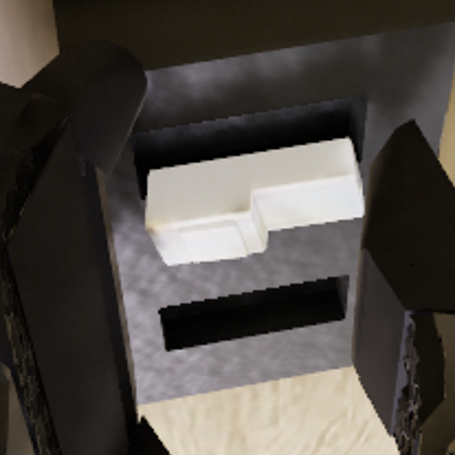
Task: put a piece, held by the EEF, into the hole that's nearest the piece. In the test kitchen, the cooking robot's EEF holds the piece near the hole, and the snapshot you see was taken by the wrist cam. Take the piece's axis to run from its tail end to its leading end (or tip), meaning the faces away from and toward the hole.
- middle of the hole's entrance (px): [251, 149]
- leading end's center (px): [255, 174]
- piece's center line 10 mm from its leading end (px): [256, 238]
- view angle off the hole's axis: 50 deg
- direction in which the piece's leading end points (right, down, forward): [0.01, -0.79, 0.61]
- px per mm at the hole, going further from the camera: 5.0
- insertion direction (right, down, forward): [-0.18, -0.77, 0.61]
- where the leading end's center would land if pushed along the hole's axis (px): [249, 153]
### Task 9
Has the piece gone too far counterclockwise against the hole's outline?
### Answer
Yes
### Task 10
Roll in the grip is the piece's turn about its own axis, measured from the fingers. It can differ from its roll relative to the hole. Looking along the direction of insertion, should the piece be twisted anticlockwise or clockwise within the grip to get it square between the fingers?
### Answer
clockwise
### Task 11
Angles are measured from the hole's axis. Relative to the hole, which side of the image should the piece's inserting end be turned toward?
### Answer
Left
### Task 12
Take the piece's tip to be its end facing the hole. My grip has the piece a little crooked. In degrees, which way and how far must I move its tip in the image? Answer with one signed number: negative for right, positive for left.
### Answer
11°
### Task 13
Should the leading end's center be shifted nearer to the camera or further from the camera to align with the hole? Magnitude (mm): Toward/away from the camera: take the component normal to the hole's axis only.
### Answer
1 mm nearer
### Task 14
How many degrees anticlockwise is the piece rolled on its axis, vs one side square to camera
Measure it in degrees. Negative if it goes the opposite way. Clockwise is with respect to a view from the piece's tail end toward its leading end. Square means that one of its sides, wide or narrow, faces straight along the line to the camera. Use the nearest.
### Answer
13
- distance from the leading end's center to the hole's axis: 1 mm
